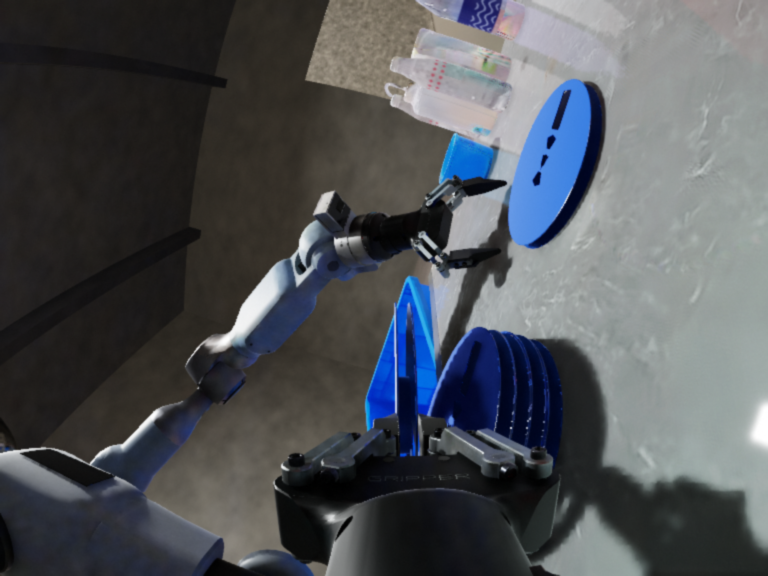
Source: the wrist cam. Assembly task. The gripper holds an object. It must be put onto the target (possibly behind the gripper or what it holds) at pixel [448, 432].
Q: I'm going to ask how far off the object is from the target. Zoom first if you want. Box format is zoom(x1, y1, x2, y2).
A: zoom(240, 206, 610, 576)
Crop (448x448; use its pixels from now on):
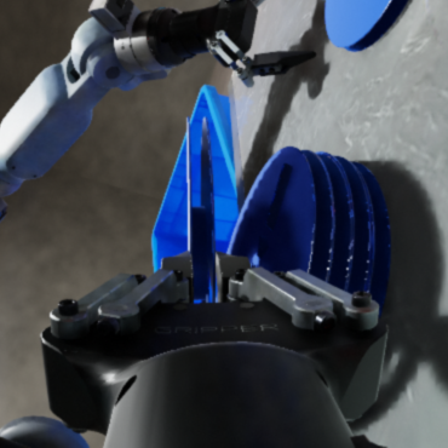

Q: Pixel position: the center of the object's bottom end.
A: (206, 253)

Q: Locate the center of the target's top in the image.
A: (252, 274)

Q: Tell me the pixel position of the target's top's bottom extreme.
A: (218, 399)

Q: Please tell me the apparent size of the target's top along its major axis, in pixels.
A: 268

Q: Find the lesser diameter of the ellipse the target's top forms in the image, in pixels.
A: 85

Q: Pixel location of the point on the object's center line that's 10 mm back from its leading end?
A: (191, 253)

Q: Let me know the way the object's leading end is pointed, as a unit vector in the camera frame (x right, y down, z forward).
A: [1.00, -0.01, -0.02]

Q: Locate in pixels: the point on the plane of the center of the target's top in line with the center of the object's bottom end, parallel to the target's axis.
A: (255, 264)

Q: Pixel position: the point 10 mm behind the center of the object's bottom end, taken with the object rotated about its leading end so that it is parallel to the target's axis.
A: (192, 249)

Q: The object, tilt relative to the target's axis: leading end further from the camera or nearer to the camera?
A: nearer

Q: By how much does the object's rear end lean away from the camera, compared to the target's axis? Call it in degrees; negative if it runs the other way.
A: 8

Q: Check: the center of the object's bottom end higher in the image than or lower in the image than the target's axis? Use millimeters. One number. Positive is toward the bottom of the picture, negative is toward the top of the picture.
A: -7.1

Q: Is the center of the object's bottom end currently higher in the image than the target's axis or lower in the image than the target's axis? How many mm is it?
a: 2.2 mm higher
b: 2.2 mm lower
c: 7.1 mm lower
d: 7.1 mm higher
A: d

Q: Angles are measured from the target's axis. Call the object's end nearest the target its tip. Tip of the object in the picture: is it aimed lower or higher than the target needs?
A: higher

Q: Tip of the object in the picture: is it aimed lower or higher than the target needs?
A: higher

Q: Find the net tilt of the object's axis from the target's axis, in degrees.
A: 17
